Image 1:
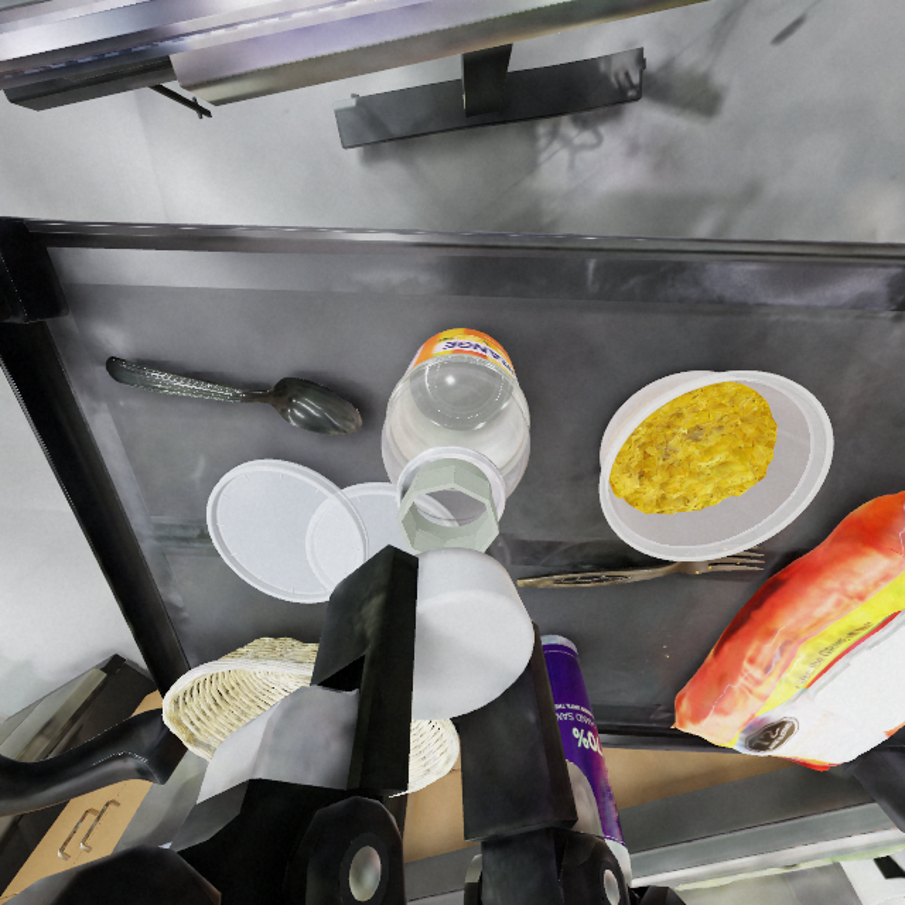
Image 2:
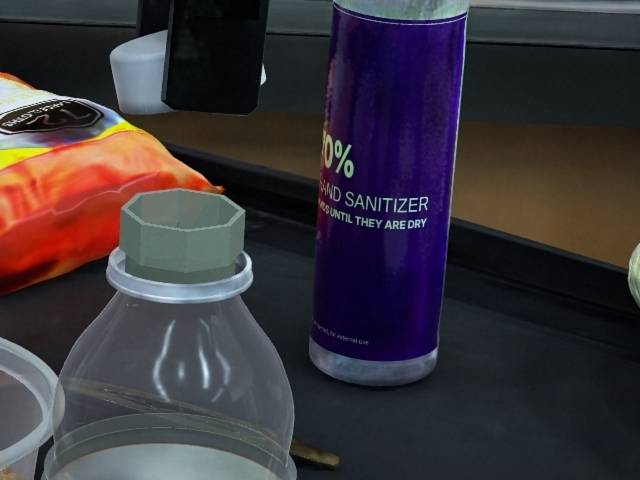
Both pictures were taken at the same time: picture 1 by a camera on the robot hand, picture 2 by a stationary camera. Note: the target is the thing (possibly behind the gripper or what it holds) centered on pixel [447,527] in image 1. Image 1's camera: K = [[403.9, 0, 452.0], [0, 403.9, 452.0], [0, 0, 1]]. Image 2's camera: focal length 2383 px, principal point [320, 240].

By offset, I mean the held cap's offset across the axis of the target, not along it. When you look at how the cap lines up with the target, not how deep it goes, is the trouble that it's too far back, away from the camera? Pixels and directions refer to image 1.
Yes
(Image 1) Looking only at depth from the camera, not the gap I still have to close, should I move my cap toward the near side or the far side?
Toward the near side.
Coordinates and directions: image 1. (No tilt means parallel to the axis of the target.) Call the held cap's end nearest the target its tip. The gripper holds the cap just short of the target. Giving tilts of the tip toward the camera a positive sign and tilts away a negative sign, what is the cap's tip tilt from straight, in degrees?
-4°
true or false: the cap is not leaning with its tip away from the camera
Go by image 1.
false
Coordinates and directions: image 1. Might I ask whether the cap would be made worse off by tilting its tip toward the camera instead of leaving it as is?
No
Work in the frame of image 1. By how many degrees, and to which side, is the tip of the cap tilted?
16° to the left
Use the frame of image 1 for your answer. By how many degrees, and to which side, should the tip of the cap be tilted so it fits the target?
16° to the right
